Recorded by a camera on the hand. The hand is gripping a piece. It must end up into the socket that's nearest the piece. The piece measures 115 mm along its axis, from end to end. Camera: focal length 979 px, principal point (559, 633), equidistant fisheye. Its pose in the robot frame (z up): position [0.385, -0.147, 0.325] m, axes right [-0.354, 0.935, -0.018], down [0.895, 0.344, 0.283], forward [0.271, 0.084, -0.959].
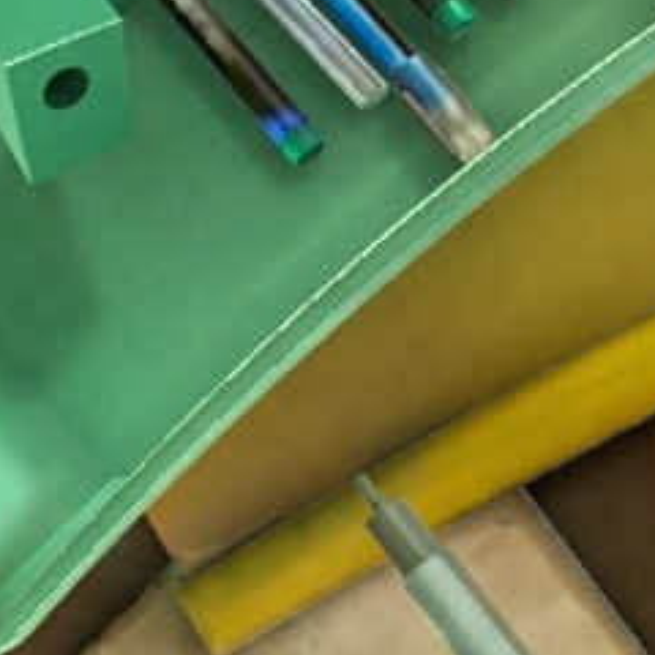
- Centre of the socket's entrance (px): (66, 88)
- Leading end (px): (357, 475)
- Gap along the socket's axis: 102 mm
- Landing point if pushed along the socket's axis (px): (96, 100)
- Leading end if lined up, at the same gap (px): (328, 475)
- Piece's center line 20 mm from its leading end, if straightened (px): (428, 575)
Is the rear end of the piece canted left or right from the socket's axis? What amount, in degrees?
1 deg right
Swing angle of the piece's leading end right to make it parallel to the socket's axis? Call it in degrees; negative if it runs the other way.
1
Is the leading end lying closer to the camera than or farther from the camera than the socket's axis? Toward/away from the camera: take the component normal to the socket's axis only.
Farther
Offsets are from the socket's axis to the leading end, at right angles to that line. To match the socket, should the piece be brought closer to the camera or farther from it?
Closer
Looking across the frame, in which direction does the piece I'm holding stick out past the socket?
To the right.
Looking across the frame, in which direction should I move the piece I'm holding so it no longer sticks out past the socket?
To the left.
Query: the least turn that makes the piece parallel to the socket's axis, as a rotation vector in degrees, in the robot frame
[4, -2, 0]
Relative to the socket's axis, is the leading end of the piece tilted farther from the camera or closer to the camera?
Closer
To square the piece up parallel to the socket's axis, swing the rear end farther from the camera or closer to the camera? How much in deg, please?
4 deg closer
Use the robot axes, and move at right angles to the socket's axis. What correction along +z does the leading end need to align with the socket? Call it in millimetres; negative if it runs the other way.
8
